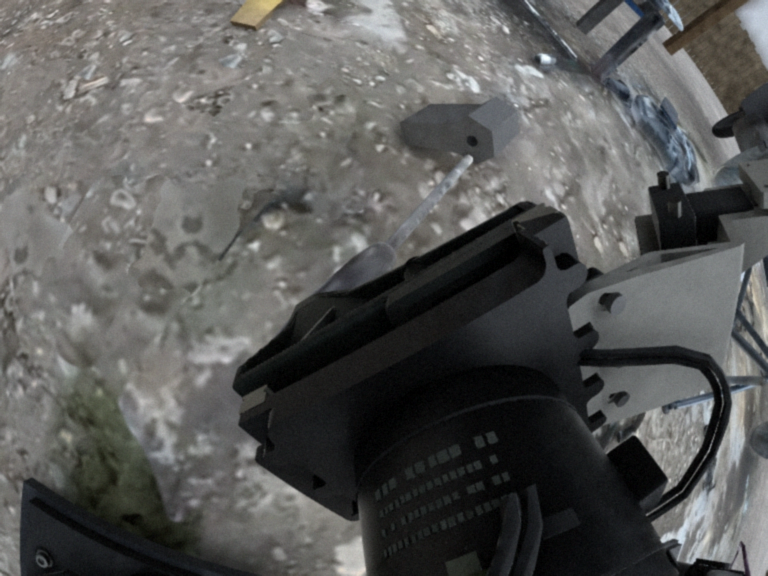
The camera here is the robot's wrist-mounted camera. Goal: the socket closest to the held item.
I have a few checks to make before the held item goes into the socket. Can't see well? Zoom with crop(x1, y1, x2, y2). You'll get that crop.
crop(420, 100, 520, 200)
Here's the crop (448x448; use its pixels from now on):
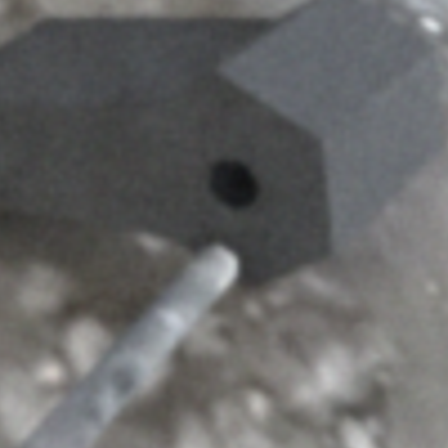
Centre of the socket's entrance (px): (233, 184)
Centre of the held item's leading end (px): (218, 264)
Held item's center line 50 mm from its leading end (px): (111, 378)
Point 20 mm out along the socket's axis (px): (183, 226)
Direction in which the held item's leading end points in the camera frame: [0.54, -0.66, 0.53]
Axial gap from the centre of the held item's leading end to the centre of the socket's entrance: 9.9 mm
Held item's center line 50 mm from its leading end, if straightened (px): (81, 388)
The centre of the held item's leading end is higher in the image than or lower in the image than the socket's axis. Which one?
Lower
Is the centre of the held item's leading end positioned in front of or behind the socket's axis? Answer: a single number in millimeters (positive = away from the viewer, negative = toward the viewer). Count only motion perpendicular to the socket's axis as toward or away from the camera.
8.6
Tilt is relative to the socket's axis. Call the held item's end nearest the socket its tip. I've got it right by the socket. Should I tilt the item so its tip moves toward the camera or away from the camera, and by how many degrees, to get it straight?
Tip toward the camera, 8°
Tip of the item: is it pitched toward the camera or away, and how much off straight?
Away, 8°
